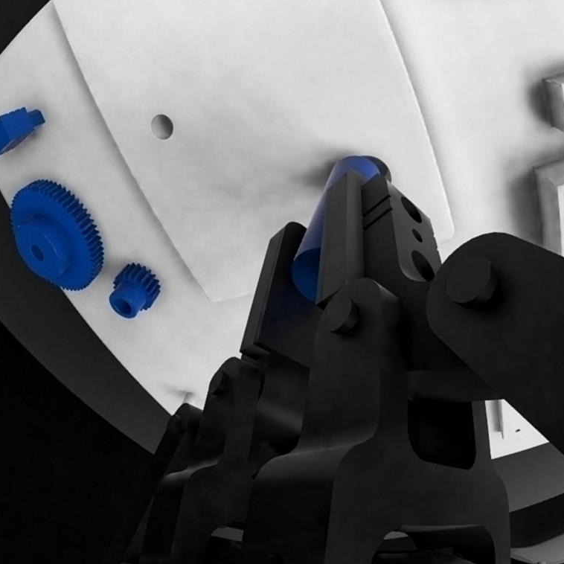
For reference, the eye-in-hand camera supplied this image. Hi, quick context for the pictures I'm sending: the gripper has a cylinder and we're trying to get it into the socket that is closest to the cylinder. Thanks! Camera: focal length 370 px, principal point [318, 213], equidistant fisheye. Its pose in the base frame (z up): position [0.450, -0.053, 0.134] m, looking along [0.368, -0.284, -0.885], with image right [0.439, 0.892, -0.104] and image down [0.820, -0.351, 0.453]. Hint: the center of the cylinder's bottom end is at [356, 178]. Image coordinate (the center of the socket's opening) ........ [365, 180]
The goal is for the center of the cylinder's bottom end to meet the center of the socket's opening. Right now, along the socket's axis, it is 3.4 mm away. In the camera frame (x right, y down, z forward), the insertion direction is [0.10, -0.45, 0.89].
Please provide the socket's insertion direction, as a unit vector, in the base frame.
[0.00, 0.00, -1.00]

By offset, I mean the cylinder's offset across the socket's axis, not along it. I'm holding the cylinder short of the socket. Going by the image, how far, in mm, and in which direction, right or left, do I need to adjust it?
3 mm, right

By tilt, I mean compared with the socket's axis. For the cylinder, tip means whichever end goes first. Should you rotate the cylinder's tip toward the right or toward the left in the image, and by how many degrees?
Toward the left, 6°

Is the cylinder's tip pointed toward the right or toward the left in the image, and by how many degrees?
Toward the right, 6°

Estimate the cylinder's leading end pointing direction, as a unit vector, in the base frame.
[-0.02, 0.12, -0.99]

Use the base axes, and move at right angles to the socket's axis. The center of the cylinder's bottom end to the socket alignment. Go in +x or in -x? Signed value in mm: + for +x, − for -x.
3

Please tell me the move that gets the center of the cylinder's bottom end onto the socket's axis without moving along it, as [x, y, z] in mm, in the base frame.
[3.0, 2.0, 0.0]

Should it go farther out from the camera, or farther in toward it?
Farther out from the camera, 2 mm.

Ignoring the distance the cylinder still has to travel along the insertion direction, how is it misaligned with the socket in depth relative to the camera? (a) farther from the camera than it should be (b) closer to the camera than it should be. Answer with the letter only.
b

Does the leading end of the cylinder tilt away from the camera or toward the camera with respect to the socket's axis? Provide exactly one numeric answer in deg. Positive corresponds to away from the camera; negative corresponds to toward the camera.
-4

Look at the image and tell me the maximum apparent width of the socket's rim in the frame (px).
51

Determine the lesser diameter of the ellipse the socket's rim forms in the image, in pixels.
47

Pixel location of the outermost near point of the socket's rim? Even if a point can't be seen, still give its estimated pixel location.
[365, 155]

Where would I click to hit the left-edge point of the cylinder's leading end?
[331, 177]

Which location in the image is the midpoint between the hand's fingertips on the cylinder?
[338, 243]

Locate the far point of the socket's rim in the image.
[365, 203]

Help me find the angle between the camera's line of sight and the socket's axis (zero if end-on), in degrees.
22

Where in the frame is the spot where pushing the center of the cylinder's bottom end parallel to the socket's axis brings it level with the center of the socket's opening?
[356, 174]
